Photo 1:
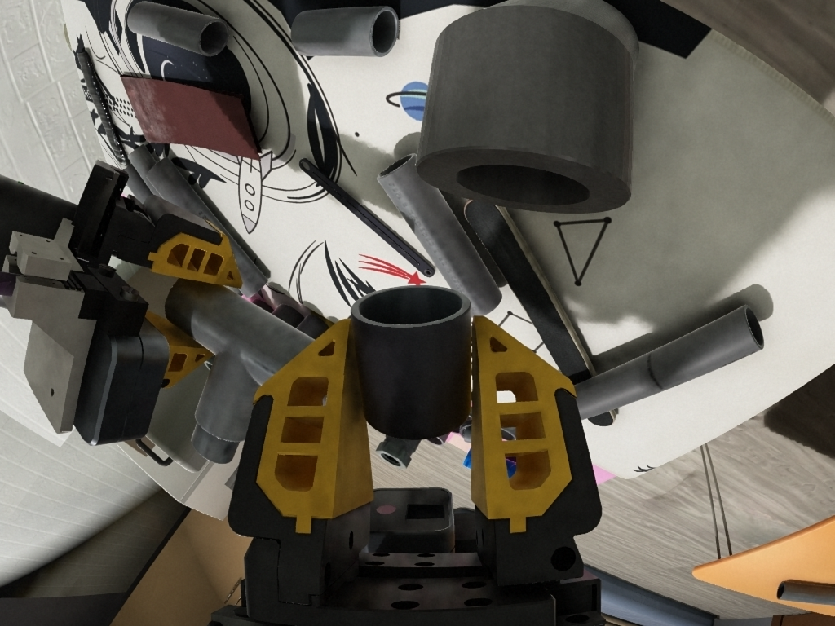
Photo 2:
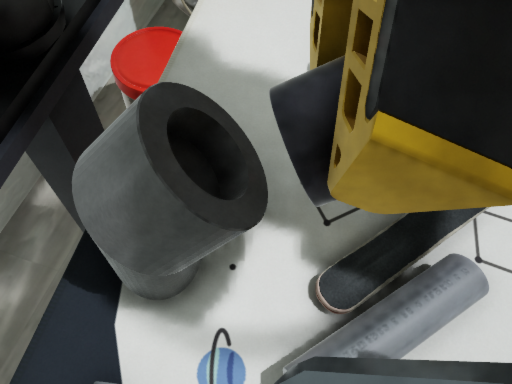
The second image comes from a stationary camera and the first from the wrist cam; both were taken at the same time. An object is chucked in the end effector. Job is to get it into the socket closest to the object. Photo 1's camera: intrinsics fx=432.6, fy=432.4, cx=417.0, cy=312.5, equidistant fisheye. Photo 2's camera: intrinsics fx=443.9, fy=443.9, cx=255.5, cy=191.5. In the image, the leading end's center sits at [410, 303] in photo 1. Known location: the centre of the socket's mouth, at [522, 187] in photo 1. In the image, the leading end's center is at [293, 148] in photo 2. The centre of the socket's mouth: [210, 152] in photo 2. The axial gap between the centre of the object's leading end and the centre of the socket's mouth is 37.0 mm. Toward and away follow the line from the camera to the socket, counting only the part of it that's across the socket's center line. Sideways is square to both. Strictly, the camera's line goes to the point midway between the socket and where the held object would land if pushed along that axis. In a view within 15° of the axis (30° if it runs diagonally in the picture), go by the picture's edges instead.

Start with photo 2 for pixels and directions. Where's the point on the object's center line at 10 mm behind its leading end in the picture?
[328, 134]
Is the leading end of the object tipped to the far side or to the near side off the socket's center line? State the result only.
Near side
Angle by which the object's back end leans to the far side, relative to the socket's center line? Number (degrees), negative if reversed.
+17
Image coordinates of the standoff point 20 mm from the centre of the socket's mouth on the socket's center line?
[250, 121]
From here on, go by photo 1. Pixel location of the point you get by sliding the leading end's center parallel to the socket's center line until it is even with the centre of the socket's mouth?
[429, 176]
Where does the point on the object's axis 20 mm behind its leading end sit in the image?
[414, 365]
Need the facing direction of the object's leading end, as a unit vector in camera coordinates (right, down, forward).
[-0.05, -0.93, -0.37]
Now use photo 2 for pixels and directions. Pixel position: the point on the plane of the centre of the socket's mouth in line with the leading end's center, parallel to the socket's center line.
[203, 209]
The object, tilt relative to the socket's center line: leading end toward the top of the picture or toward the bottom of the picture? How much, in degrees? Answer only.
14° up
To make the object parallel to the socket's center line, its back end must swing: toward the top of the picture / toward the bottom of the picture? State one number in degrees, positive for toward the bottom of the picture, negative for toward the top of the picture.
-14
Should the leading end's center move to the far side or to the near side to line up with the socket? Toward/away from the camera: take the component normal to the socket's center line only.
Far side
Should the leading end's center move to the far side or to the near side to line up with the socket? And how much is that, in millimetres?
22.9 mm to the far side
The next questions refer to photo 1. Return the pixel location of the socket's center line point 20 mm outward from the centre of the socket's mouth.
[513, 257]
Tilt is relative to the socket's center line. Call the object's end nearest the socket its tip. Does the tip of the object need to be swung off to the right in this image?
Yes.
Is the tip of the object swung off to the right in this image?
No.
